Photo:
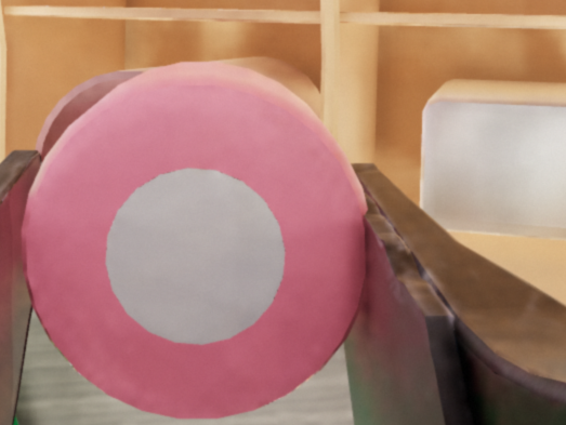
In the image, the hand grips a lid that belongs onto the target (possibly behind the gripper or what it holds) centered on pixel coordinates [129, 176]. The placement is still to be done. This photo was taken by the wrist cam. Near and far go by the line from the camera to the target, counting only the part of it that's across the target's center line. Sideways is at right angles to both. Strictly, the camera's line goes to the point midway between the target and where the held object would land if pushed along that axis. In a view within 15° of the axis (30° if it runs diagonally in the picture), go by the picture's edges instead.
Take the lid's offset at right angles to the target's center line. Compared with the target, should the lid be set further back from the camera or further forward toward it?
Further back
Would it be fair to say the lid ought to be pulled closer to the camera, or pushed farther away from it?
pushed
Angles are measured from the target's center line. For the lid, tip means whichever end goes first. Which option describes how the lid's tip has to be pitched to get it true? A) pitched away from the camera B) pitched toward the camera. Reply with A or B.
B
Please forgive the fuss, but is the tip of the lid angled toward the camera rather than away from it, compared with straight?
No
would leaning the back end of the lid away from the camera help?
yes
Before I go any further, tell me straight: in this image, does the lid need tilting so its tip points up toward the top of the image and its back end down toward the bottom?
No
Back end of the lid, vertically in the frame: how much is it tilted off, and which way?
9°, down
